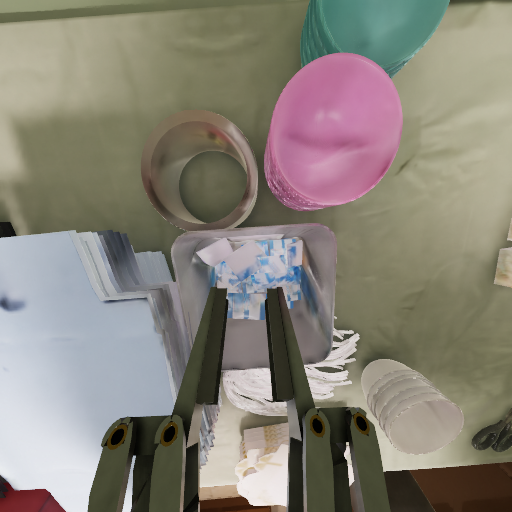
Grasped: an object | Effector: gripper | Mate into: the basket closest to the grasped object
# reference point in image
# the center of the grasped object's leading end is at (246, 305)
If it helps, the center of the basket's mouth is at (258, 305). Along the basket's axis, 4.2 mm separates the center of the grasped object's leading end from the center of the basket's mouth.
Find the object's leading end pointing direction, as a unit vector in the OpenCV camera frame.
[-0.01, -0.10, 1.00]

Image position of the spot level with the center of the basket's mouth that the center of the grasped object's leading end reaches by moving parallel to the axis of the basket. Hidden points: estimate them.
(246, 302)

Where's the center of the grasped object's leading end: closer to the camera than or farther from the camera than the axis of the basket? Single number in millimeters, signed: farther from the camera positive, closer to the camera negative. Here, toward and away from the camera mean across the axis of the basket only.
-3.0

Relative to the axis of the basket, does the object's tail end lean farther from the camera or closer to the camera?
closer

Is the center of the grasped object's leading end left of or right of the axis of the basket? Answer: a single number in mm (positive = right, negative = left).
-10.2

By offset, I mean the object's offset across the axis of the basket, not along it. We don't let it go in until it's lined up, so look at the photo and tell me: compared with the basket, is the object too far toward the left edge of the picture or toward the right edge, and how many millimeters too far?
Toward the left edge, 10.2 mm

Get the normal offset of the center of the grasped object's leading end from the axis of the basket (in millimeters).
10.7
